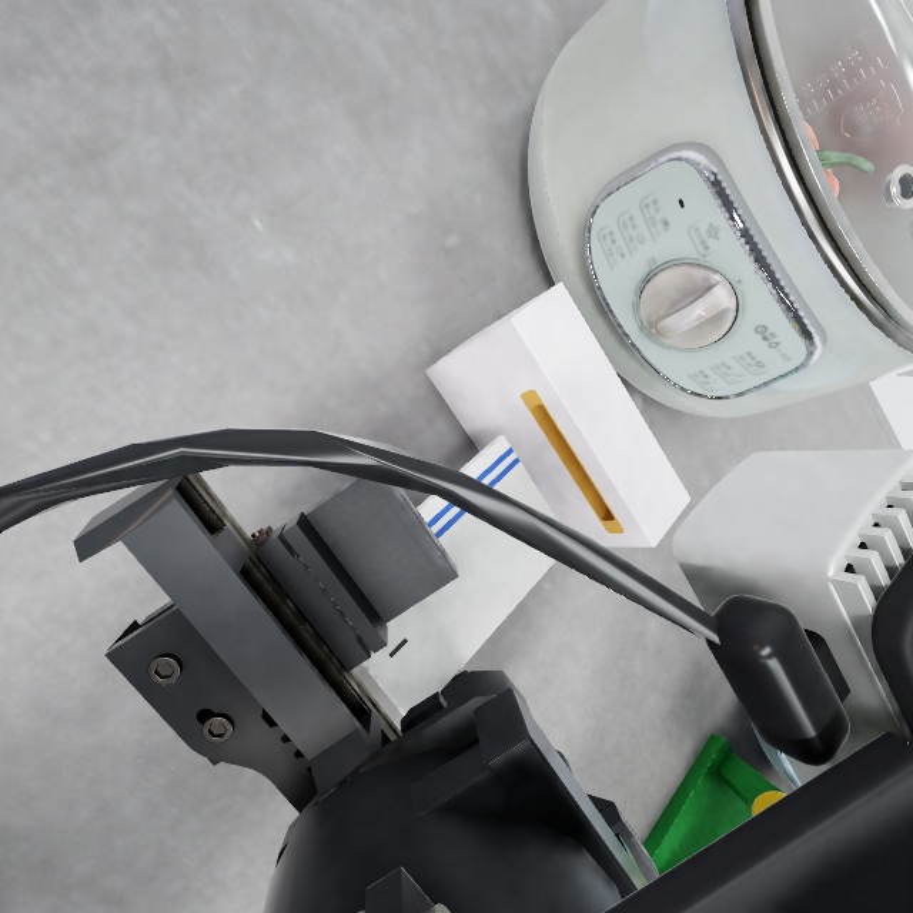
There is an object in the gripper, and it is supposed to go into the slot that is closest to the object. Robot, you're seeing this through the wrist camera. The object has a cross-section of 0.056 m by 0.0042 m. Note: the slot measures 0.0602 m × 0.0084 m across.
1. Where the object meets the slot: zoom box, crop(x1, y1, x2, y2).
crop(260, 330, 720, 790)
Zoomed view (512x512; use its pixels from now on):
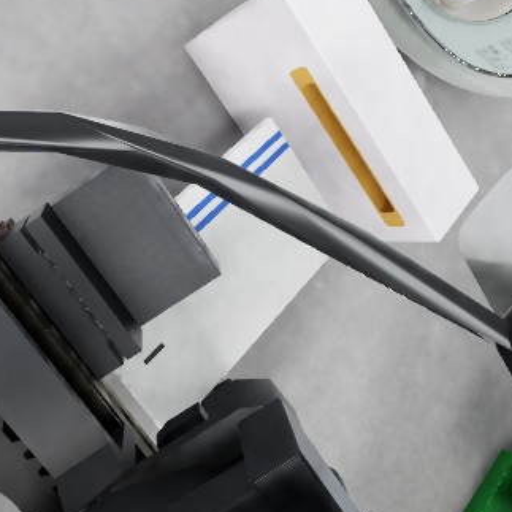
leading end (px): [307, 178]
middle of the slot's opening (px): [348, 150]
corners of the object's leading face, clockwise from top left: [266, 119], [273, 117], [347, 234], [339, 234]
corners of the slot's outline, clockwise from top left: [299, 86], [313, 81], [396, 212], [380, 213]
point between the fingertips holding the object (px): [165, 321]
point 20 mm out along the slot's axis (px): [317, 182]
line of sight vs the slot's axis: 53.0 deg
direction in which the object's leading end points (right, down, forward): [0.67, -0.58, 0.47]
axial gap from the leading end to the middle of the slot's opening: 17.8 mm
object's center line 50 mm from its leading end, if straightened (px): [218, 268]
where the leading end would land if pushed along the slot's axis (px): [334, 150]
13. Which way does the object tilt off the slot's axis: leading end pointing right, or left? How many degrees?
right, 0.3 deg
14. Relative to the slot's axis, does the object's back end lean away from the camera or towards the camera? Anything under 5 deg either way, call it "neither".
neither
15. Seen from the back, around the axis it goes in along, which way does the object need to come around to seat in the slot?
Counterclockwise
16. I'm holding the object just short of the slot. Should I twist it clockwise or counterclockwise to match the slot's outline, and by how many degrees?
Counterclockwise, 2.0 degrees.
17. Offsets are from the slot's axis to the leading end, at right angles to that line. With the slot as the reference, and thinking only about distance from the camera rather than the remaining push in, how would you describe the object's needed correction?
Closer to the camera
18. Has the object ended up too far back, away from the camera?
Yes
